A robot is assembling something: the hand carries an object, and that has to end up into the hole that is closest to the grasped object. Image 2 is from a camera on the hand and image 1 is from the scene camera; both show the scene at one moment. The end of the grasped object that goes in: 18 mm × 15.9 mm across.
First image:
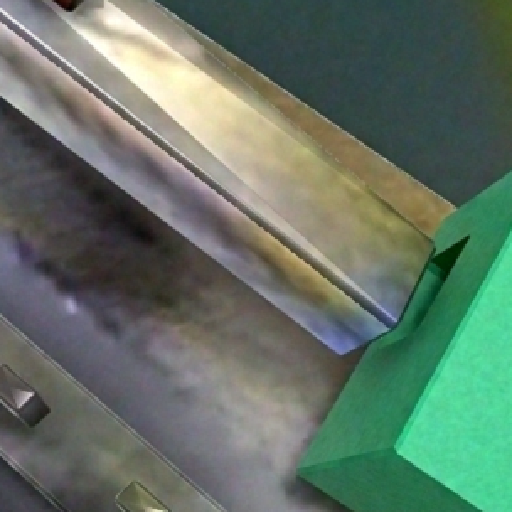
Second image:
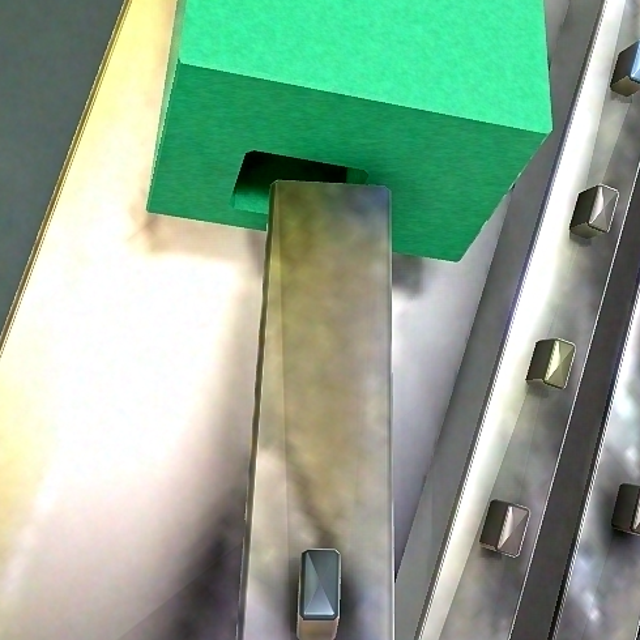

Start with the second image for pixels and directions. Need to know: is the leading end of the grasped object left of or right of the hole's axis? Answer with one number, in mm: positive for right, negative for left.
5.0
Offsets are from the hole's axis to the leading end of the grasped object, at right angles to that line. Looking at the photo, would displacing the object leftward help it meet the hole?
Yes
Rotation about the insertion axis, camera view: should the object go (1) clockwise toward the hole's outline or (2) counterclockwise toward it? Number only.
1
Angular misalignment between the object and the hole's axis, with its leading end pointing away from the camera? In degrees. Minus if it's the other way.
6
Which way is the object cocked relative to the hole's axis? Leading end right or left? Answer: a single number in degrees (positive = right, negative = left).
-1
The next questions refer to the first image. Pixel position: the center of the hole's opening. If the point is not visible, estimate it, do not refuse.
[421, 293]
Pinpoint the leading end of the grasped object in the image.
[392, 302]
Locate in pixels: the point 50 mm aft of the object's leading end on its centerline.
[122, 86]
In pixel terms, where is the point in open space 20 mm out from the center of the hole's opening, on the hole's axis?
[319, 219]
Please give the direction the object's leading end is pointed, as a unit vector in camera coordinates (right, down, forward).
[0.75, 0.60, 0.29]
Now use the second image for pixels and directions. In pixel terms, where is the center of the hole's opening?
[297, 189]
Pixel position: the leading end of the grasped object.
[328, 211]
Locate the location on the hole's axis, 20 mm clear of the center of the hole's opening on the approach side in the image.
[289, 304]
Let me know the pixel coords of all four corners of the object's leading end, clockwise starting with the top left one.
[270, 175], [391, 181], [382, 244], [269, 238]
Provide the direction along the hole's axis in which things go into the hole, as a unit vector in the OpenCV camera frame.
[0.01, -0.85, 0.53]
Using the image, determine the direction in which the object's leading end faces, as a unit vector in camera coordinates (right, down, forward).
[-0.01, -0.79, 0.61]
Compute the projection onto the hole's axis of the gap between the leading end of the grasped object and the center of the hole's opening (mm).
3.7 mm
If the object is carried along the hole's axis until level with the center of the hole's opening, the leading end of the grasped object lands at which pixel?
[329, 191]
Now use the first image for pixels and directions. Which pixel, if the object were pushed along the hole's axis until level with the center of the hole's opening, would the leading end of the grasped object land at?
[411, 316]
